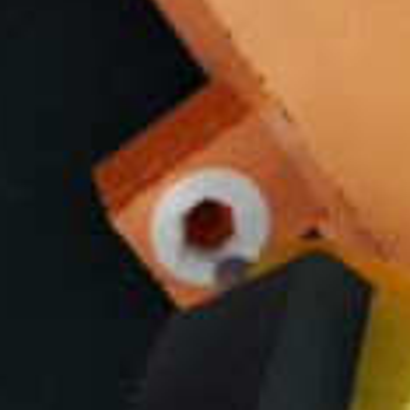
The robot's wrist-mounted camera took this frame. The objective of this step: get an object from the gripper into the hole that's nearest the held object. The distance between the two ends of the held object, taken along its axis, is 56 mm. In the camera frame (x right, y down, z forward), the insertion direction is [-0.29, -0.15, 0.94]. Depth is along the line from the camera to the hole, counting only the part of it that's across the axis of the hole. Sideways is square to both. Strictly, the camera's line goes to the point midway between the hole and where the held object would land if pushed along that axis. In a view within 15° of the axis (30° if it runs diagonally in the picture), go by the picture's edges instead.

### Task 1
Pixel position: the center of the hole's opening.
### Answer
[210, 227]
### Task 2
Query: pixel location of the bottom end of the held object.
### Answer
[222, 269]
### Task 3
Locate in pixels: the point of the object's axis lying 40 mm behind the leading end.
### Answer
[384, 357]
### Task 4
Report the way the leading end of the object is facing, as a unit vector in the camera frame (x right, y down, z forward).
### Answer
[-0.40, 0.04, 0.91]
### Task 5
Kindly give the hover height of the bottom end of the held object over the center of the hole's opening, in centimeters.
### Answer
0.20 cm
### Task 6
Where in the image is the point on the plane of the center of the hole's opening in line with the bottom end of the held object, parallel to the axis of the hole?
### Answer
[218, 263]
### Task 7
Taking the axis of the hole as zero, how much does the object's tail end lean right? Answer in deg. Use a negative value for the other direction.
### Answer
12
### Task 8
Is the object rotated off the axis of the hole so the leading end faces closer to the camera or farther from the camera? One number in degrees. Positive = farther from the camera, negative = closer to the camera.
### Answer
6
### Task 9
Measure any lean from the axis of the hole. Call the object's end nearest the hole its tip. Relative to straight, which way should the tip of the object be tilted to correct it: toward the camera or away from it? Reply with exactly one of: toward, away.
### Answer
toward
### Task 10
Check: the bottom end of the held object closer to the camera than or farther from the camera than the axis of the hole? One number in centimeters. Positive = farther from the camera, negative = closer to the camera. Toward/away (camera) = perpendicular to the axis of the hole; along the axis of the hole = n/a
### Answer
0.47
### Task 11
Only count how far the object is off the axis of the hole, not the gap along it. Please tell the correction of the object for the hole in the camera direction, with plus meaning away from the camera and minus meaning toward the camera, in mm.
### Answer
-4.7 mm
